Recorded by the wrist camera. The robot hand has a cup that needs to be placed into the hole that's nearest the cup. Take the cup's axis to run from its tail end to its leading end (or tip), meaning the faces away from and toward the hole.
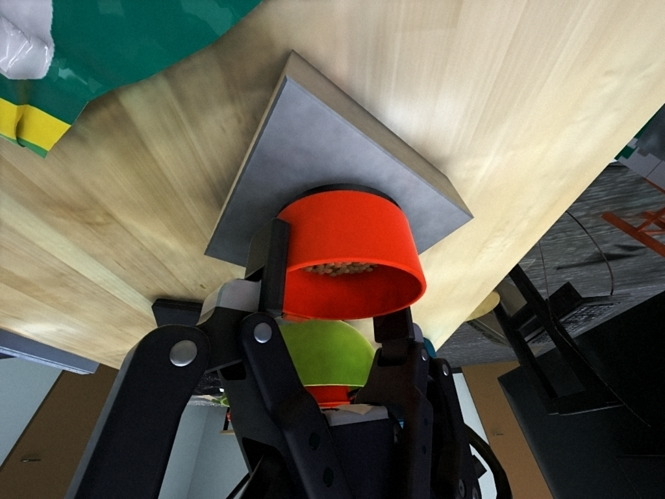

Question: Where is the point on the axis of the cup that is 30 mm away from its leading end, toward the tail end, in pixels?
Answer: (342, 291)

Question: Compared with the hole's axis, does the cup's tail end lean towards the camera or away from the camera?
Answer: away

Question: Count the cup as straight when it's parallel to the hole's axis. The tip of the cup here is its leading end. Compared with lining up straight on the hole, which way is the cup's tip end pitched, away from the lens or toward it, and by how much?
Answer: Toward the lens, 8°

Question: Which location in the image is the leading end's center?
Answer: (339, 238)

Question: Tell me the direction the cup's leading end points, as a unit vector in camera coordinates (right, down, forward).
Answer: [-0.02, -0.85, 0.53]

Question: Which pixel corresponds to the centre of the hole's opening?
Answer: (339, 240)

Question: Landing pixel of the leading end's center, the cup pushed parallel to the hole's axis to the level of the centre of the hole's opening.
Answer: (338, 229)

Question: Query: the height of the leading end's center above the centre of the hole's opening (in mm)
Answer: 8 mm

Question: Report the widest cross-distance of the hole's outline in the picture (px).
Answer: 136 px

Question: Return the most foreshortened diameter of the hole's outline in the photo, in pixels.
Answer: 93 px

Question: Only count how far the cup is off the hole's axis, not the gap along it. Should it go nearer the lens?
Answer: No

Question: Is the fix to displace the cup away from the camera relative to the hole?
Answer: Yes

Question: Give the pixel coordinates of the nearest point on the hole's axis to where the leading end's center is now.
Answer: (340, 250)

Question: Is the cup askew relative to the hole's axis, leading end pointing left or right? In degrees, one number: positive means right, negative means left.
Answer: +3

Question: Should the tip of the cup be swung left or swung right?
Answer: It should be swung left.

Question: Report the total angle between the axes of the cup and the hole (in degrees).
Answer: 9 degrees
